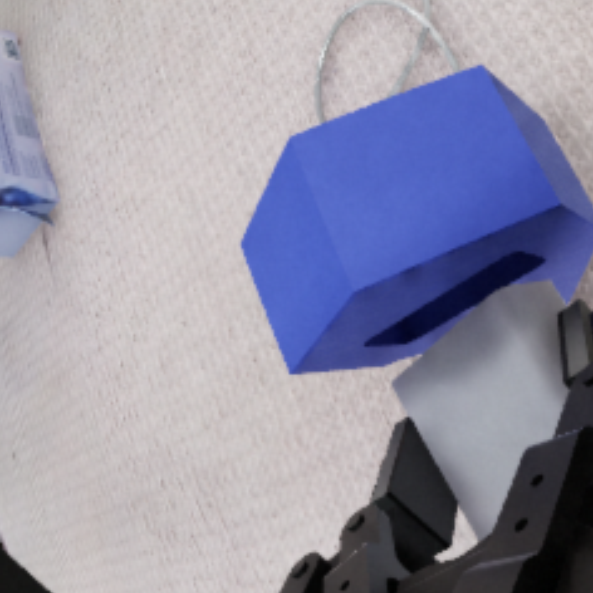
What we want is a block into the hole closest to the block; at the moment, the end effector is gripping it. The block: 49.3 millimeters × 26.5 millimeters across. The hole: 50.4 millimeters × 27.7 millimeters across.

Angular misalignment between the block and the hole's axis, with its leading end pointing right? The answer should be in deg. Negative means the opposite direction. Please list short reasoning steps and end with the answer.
Leading end at (469, 334)
30 mm back along its center line: (525, 430)
If it were straight, that would be at (518, 434)
The difference has a component of 8.2 px right
At about 3.81 px/mm, that's 8.2 / 3.81 = 2.2 mm
Its back end leans asin(2.2 / 30) = 4° that way, so its leading end points left
So: -4
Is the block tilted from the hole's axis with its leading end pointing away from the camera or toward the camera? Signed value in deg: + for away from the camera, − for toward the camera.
+3
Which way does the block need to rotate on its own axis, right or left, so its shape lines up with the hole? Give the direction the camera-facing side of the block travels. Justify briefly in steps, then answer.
Across its leading end, its midline runs from (416, 378) to (529, 282)
Matched to the hole, that would run from (402, 381) to (541, 282)
So it's rolled about 16° left
So: Right
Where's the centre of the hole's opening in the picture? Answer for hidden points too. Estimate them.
(455, 302)
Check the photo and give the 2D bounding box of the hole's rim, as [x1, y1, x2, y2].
[357, 249, 550, 346]
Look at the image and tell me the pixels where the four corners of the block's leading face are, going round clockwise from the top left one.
(384, 387), (499, 286), (557, 278), (446, 370)
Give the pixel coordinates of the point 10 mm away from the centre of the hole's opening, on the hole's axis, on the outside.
(471, 335)
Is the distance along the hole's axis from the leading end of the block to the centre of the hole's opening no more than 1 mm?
No
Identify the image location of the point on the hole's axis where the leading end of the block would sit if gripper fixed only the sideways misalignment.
(469, 331)
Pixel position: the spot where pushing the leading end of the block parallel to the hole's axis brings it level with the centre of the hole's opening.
(455, 306)
